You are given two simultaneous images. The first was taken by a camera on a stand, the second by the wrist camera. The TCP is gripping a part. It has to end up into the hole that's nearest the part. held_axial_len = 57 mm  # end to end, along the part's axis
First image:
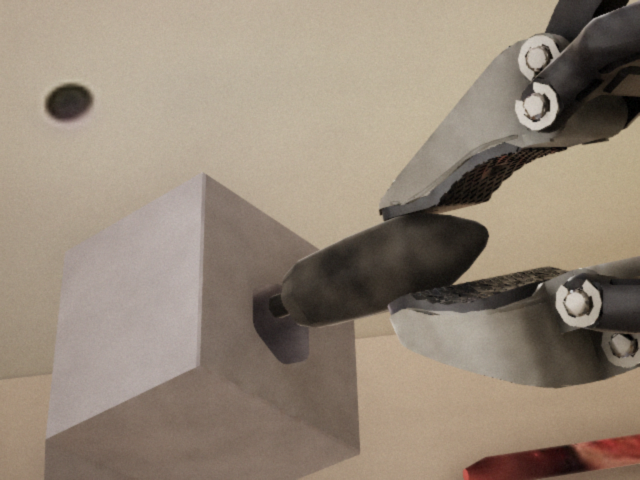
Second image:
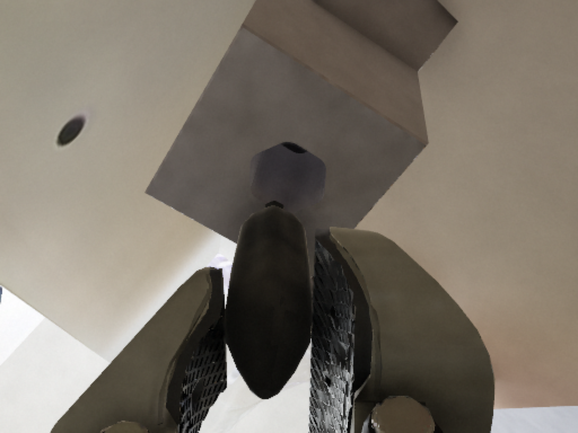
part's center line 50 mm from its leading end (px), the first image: (456, 242)
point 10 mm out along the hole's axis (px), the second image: (282, 199)
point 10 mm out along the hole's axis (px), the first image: (314, 307)
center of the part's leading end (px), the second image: (274, 209)
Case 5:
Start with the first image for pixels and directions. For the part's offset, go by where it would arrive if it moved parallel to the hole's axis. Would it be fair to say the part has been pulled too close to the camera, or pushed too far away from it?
pulled
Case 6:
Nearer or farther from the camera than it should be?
nearer
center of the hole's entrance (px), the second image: (287, 179)
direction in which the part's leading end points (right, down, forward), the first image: [-0.76, 0.29, 0.58]
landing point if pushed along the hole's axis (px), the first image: (261, 314)
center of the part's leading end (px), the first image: (276, 307)
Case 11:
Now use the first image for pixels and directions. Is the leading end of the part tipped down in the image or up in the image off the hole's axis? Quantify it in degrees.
up, 5°
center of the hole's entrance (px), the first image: (281, 323)
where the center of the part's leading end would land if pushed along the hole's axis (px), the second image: (276, 199)
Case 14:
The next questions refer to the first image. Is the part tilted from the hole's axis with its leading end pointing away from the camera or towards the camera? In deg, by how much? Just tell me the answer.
away, 5°
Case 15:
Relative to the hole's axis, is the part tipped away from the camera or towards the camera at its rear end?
towards
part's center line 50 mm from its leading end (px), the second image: (266, 364)
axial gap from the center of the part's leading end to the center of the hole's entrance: 4.8 mm
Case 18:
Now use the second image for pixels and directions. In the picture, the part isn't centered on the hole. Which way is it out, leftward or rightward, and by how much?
Leftward, 1.5 mm
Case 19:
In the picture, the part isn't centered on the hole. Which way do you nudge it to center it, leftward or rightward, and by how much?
Rightward, 1.5 mm
